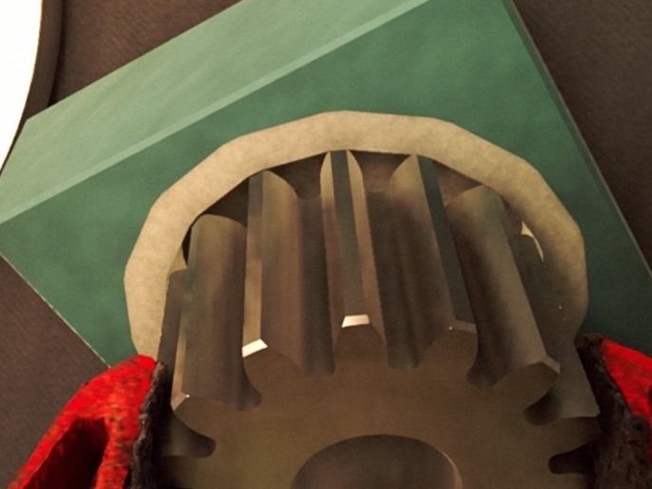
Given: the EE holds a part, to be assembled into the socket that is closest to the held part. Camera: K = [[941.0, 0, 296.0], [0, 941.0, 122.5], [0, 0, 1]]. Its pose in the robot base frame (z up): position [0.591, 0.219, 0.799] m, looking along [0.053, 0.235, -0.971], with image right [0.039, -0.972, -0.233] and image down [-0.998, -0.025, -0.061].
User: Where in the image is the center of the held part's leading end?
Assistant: [355, 304]
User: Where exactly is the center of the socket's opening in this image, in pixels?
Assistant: [355, 309]
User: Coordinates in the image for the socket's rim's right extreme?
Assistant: [548, 296]
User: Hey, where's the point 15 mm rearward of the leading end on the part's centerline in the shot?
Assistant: [366, 406]
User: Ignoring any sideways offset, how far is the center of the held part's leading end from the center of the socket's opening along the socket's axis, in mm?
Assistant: 5.5 mm
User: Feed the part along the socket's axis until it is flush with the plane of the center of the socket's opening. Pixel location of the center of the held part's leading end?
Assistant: [352, 272]
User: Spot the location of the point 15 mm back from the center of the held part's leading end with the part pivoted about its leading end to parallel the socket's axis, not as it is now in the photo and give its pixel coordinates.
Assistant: [362, 406]
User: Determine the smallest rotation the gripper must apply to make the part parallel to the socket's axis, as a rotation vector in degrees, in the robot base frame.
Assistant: [-1, 0, -1]
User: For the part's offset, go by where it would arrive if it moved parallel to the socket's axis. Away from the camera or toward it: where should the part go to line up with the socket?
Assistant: Away from it
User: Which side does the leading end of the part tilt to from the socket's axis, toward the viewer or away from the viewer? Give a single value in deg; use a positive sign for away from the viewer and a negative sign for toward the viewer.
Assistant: 0
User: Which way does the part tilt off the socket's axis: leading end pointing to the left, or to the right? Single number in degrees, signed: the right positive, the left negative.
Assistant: -1
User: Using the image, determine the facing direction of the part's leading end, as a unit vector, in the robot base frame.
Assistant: [0.56, 0.23, -0.80]
